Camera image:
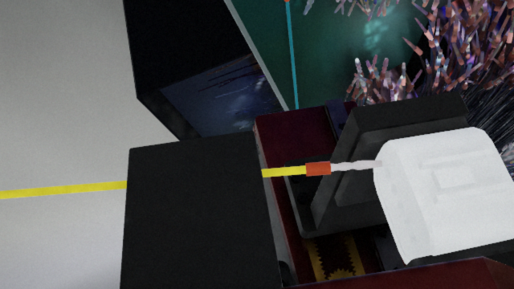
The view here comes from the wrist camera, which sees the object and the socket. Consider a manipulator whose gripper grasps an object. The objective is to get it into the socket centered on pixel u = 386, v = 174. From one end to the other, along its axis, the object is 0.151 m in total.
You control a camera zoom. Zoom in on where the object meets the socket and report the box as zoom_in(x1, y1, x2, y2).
zoom_in(290, 110, 430, 250)
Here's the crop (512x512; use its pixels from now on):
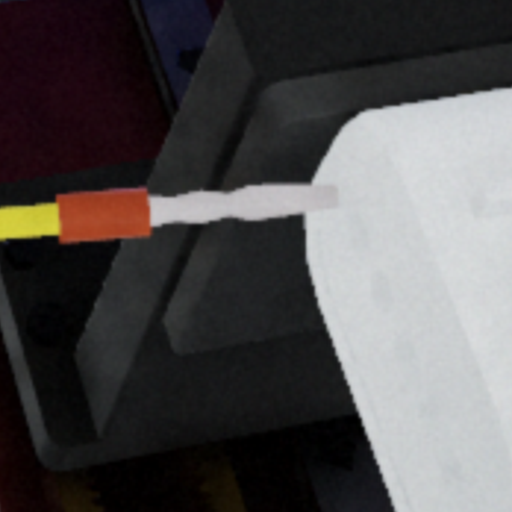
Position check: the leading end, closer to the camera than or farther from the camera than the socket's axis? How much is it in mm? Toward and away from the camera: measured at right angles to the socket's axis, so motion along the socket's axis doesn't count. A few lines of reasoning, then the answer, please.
Leading end at (336, 195), socket at (355, 236)
Gap along the axis ≈ 1.5 mm
Pushed straight in, it lands at (358, 192)
Its miss has a component of 11.3 px closer to the camera
Scale that way ≈ 6.4 px/mm
Offset = 11.3 / 6.4 = 1.8 mm
Answer: 1.8 mm closer
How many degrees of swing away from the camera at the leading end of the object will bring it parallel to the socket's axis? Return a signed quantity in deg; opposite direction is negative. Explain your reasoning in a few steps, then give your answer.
If it were straight, the object would be seen about 67° from end-on
It's seen about 79° from end-on
Its rear end leans 79 - 67 = 12° farther from the camera, so its leading end points closer to the camera
Answer: 12
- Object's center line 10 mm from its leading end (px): (178, 209)
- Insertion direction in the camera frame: [0.97, -0.15, 0.18]
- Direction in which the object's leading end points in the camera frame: [1.00, -0.08, -0.03]
